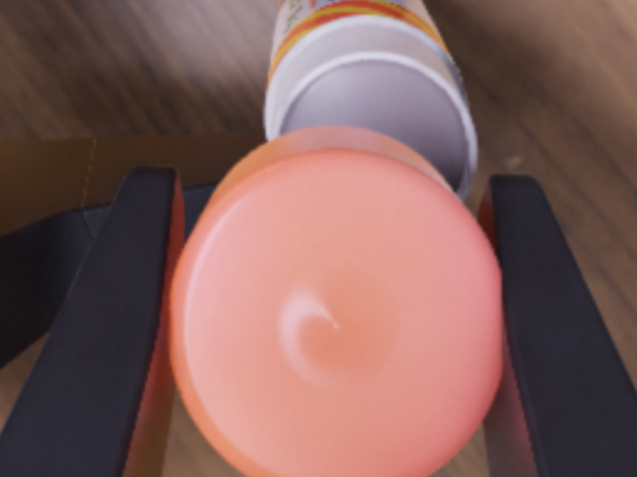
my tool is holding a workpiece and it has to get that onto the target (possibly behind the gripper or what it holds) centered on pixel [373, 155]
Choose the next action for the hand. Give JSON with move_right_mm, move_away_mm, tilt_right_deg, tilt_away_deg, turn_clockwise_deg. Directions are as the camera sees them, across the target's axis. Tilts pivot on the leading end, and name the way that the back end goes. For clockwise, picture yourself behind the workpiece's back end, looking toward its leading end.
{"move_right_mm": 5.6, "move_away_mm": -2.5, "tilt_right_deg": -1, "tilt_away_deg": 11, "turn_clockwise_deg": 0}

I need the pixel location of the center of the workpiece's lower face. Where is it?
(333, 269)

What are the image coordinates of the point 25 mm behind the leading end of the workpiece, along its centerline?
(338, 326)

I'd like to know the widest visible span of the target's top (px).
210 px

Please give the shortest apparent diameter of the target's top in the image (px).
202 px

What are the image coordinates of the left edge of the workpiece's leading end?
(192, 286)

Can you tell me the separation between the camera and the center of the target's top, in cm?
15.6 cm

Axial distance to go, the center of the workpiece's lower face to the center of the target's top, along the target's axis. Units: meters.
0.0273 m

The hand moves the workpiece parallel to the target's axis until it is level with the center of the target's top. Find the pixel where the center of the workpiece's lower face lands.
(328, 181)
